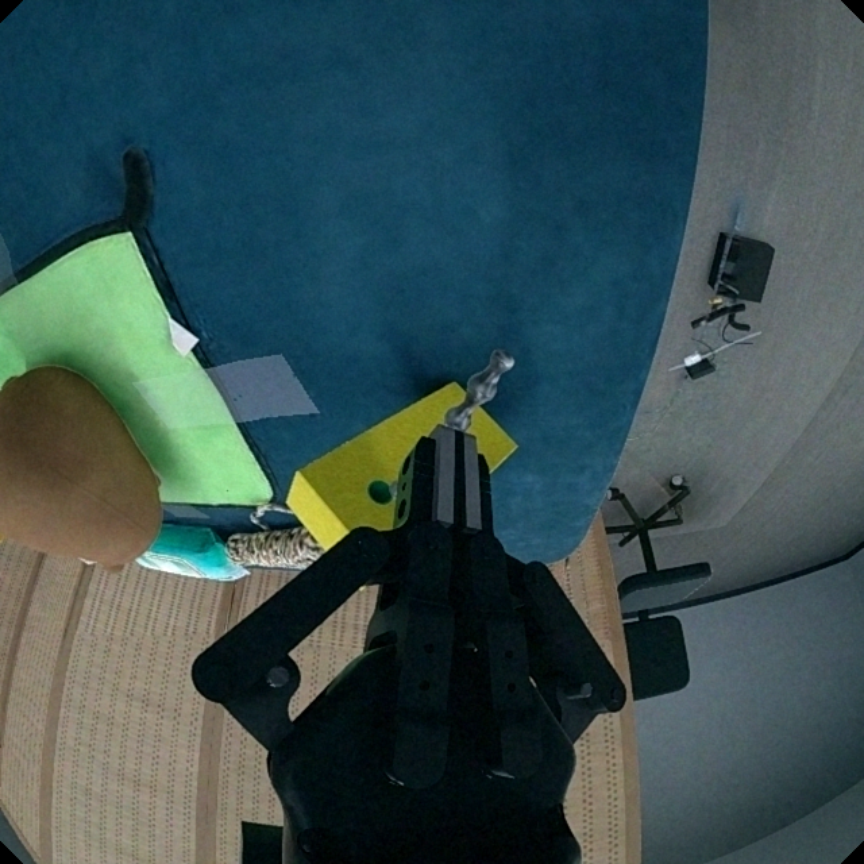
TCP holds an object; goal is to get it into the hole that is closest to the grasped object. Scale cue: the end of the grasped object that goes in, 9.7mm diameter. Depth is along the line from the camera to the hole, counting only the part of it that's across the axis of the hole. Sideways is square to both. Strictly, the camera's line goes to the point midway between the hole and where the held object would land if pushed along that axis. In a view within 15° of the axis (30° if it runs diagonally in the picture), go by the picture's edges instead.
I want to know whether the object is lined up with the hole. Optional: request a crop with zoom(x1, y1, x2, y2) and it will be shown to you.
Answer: zoom(310, 420, 450, 560)
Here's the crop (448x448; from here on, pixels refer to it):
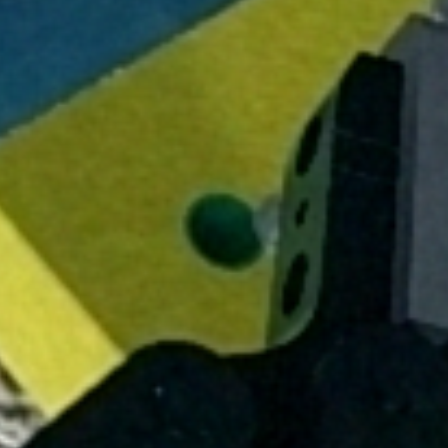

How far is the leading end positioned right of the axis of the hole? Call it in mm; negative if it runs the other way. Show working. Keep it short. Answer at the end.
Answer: Leading end at (285, 230), hole at (225, 231)
Gap along the axis ≈ 6.7 mm
Pushed straight in, it lands at (267, 251)
Its miss has a component of 45.4 px right
Scale that way ≈ 7.14 px/mm
Offset = 45.4 / 7.14 = 6.4 mm
Answer: 6.4

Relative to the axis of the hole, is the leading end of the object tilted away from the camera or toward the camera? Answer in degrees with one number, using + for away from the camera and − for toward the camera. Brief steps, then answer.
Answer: Leading end at (285, 230)
10 mm back along its center line: (314, 193)
If it were straight, that would be at (313, 195)
The difference has a component of 1.6 px away from the camera
At about 5.97 px/mm, that's 1.6 / 5.97 = 0.3 mm
Its rear end leans asin(0.3 / 10) = 2° that way, so its leading end points toward the camera
Answer: -2

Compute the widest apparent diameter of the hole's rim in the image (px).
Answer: 77 px

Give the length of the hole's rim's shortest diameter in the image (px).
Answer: 63 px

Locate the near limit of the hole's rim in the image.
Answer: (205, 256)

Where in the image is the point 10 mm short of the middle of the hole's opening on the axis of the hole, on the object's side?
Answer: (251, 197)

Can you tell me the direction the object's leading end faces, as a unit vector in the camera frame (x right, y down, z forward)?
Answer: [-0.44, 0.59, 0.68]
